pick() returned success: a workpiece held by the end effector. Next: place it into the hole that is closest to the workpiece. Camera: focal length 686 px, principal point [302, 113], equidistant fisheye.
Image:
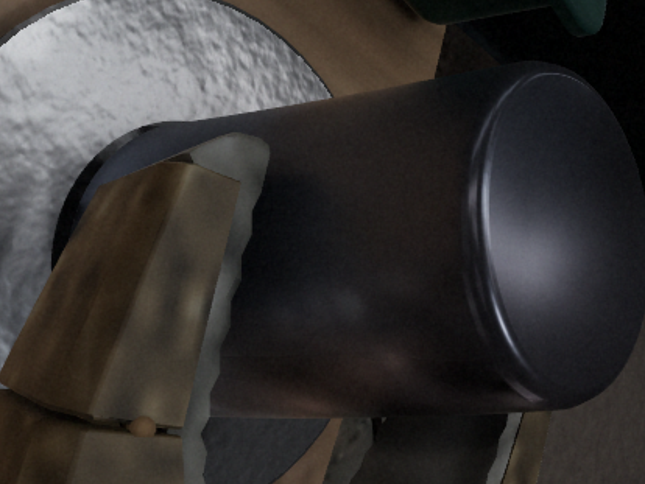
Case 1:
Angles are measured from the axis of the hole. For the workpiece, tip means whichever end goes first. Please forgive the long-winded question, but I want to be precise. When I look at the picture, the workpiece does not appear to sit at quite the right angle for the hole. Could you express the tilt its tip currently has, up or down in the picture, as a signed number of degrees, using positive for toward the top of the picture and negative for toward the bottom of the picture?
-5°
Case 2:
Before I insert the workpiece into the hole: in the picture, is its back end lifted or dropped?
Lifted
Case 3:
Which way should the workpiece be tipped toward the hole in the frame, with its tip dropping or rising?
rising
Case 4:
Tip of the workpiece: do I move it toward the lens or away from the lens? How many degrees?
Toward the lens, 5°
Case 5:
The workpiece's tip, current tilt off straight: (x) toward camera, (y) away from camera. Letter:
y
